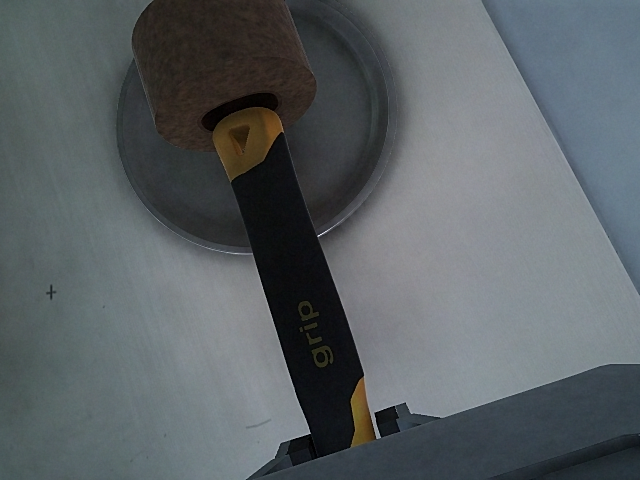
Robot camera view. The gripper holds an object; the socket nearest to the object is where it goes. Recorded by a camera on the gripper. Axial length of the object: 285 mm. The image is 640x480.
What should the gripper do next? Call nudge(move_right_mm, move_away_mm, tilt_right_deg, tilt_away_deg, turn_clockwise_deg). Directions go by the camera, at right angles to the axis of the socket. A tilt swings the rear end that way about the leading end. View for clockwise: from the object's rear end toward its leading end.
nudge(-0.2, -5.0, 1, 7, 0)
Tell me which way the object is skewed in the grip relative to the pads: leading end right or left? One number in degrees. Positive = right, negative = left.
0
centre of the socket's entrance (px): [240, 113]
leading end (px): [243, 118]
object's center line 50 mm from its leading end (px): [269, 203]
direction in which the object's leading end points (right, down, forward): [-0.31, -0.92, 0.25]
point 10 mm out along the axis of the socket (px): [246, 130]
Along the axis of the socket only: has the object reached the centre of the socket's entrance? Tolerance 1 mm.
yes
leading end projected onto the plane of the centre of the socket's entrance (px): [242, 117]
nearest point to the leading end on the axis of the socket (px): [241, 114]
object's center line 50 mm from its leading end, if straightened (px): [273, 205]
